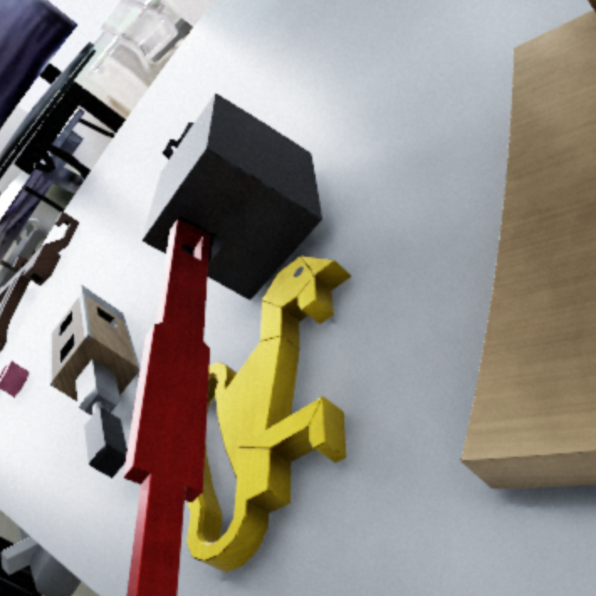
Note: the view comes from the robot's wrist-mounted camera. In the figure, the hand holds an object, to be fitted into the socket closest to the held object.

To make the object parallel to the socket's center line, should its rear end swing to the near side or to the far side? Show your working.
Leading end at (190, 227)
50 mm back along its center line: (180, 324)
If it were straight, that would be at (174, 327)
The difference has a component of 4.3 px to the near side
At about 2.89 px/mm, that's 4.3 / 2.89 = 1.5 mm
Its rear end leans asin(1.5 / 50) = 2° that way, so its leading end points to the far side
Answer: Far side
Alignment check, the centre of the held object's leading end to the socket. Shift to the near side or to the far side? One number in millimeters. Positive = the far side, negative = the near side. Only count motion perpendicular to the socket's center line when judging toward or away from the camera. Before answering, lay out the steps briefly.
Leading end at (190, 227), socket at (195, 239)
Gap along the axis ≈ 2.0 mm
Pushed straight in, it lands at (191, 224)
Its miss has a component of 14.6 px to the near side
Scale that way ≈ 2.56 px/mm
Offset = 14.6 / 2.56 = 5.7 mm
Answer: 5.7
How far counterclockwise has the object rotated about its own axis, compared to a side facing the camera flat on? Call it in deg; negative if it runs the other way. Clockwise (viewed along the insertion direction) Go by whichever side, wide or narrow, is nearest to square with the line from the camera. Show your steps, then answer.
Across its leading end, its midline runs from (176, 220) to (204, 234)
Square to the camera, that would run from (175, 225) to (206, 229)
So it's rolled about 23° clockwise
Answer: -23
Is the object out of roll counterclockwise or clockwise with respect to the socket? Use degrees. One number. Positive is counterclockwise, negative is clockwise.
3
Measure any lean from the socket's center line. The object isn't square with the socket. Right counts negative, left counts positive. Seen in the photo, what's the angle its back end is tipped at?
-2°
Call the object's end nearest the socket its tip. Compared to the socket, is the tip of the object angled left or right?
Left.
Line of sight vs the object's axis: 30°
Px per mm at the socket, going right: 3.0
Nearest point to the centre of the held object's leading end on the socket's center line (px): (195, 242)
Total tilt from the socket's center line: 2°
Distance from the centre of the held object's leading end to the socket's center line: 6.1 mm
